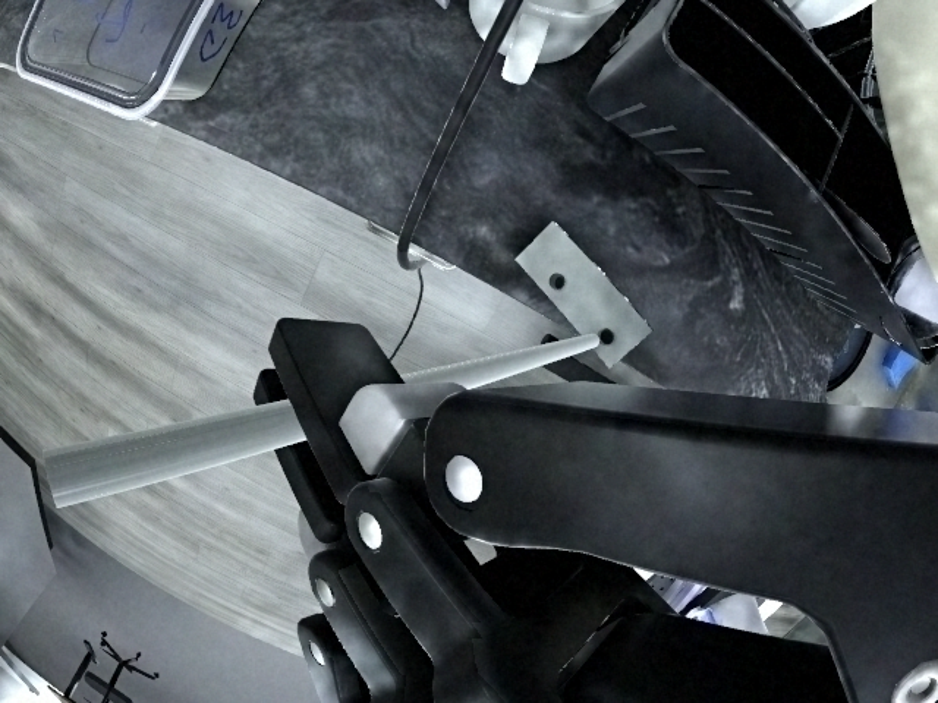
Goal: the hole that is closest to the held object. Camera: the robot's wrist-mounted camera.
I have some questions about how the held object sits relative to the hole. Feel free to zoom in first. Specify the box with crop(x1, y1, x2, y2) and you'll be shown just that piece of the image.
crop(560, 250, 710, 400)
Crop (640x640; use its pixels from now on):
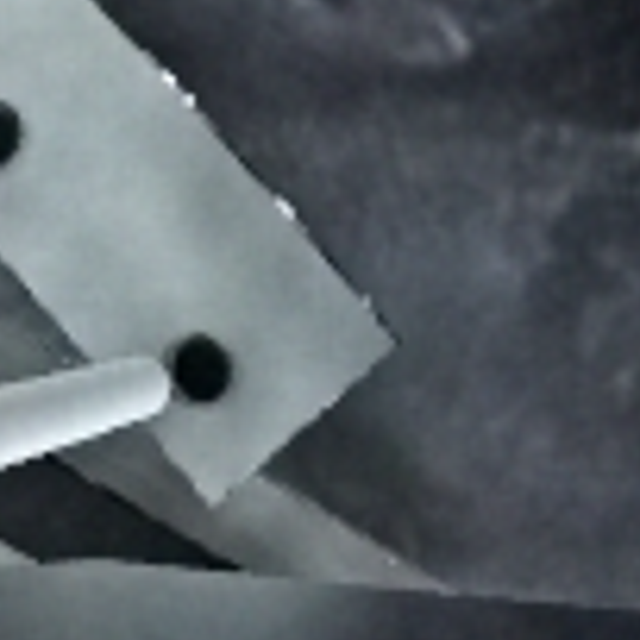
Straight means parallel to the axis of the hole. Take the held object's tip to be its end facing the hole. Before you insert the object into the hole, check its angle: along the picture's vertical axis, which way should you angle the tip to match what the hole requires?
Down
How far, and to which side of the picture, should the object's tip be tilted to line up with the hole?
7° to the left
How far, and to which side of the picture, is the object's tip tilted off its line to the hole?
7° to the right
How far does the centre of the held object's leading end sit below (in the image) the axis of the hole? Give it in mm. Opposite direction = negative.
2.0
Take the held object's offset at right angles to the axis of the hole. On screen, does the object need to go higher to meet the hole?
Yes
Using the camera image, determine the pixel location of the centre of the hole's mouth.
(194, 370)
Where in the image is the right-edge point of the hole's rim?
(231, 371)
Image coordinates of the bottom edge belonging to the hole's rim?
(194, 407)
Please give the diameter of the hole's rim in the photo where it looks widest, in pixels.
75 px
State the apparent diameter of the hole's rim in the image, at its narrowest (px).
72 px
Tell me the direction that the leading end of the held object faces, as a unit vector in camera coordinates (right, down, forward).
[0.54, -0.10, 0.84]
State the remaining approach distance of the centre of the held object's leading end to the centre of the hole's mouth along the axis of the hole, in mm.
Can't tell exactly when looking along the axis: probably 0 to 13 mm. A side view would help.
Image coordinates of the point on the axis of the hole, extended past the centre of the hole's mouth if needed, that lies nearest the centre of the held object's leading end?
(191, 371)
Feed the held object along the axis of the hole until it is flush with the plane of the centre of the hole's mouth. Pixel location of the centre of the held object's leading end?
(145, 385)
